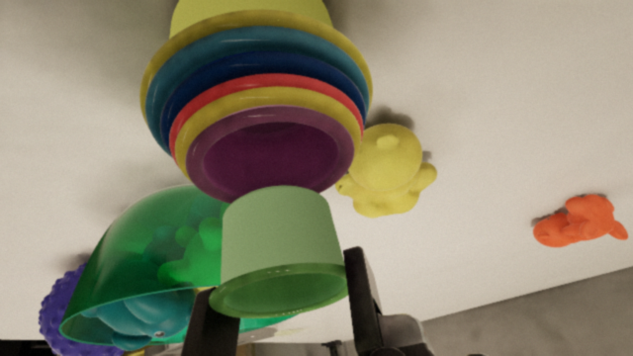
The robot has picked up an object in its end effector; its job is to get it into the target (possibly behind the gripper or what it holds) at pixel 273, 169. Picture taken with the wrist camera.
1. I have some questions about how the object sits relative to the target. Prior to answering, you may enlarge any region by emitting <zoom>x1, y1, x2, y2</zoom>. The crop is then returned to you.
<zoom>150, 40, 420, 310</zoom>
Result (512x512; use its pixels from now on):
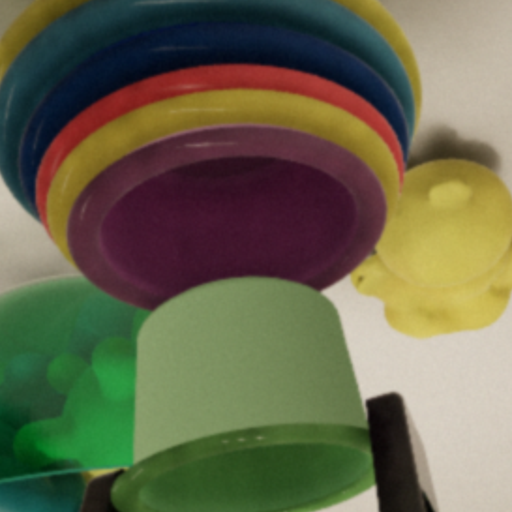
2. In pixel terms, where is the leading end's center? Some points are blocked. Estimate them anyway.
[239, 326]
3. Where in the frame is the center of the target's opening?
[234, 246]
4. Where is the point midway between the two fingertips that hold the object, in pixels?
[256, 446]
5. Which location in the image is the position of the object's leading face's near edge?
[232, 273]
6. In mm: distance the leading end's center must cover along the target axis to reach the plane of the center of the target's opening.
1.6 mm
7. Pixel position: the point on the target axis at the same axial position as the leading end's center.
[235, 253]
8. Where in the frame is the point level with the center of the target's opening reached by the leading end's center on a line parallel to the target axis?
[238, 319]
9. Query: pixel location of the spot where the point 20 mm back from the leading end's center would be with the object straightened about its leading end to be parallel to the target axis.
[250, 411]
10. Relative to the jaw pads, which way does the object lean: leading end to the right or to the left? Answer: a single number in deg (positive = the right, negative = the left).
0.2
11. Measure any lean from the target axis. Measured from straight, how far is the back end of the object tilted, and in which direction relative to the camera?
2.9°, toward the camera
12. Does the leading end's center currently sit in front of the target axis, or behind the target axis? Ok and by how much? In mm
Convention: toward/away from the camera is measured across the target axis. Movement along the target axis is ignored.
30.1 mm behind
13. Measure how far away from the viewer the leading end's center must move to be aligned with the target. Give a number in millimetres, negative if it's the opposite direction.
-30.1
